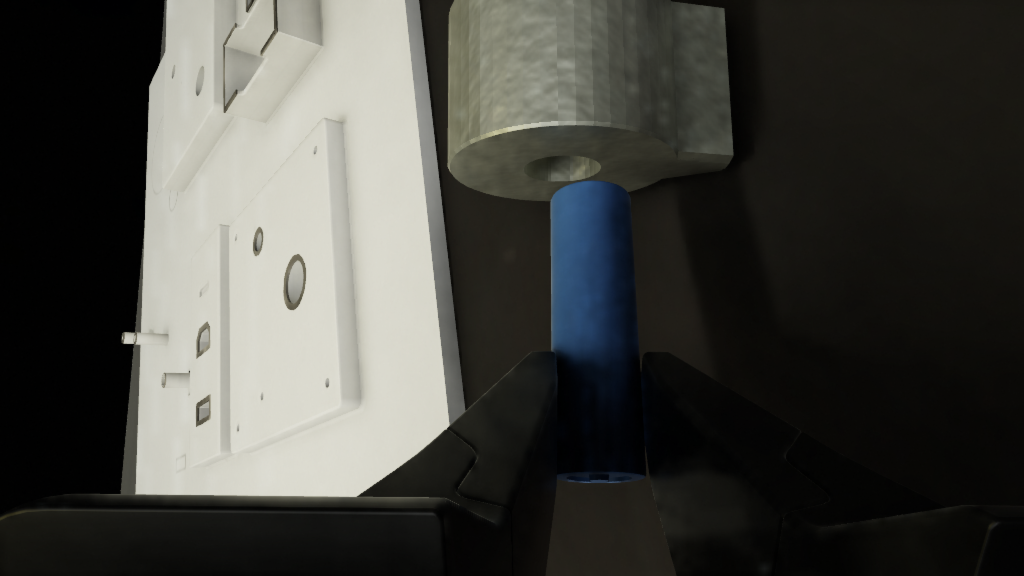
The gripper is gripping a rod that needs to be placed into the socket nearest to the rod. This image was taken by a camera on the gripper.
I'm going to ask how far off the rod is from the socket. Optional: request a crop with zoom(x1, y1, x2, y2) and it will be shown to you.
zoom(360, 0, 840, 480)
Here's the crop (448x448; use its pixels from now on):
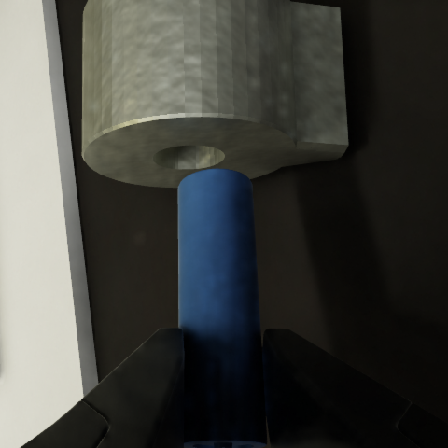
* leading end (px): [214, 183]
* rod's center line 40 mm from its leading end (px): [221, 386]
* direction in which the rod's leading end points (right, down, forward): [0.01, -0.93, 0.37]
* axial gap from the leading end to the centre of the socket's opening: 7.9 mm
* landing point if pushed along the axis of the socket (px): [213, 144]
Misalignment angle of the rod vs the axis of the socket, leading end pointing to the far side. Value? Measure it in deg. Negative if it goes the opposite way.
13
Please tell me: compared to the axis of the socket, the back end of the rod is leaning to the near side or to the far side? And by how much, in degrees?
near side, 13 degrees
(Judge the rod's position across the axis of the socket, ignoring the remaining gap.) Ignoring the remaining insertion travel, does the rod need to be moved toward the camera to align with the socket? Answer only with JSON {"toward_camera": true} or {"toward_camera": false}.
{"toward_camera": false}
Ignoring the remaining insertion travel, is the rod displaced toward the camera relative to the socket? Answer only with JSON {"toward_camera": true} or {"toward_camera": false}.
{"toward_camera": true}
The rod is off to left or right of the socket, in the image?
Right
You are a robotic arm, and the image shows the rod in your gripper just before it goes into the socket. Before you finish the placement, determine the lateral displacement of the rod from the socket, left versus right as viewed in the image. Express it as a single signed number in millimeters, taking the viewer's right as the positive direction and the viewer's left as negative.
+5.2 mm
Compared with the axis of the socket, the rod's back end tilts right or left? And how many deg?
0 degrees
